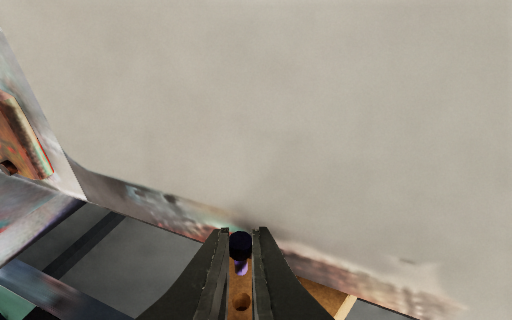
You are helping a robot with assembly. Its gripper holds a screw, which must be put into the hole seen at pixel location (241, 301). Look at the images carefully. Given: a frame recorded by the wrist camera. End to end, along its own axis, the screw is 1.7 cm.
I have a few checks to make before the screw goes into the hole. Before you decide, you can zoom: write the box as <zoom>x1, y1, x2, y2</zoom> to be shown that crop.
<zoom>190, 210, 300, 320</zoom>
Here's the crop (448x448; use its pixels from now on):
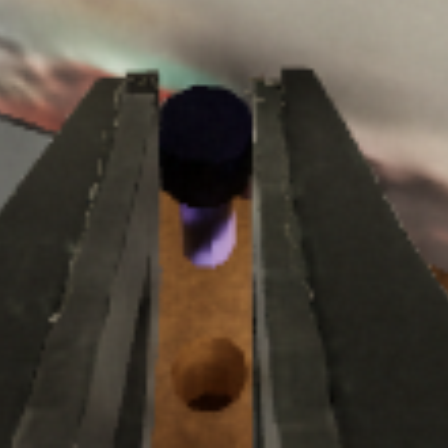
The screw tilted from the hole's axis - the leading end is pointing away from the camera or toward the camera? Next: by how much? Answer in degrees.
toward, 1°
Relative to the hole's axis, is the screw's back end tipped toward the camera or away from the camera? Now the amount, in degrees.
away, 1°
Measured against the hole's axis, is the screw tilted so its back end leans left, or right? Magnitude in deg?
0°
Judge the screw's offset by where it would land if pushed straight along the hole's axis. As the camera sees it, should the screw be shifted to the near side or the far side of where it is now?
the near side
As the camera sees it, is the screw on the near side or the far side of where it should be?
the far side
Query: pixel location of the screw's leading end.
[207, 245]
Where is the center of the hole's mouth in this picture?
[209, 372]
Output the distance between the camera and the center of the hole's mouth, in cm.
11.4 cm
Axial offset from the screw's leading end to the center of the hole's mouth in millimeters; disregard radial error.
7 mm
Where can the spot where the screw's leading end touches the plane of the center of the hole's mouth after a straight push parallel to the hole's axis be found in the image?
[208, 287]
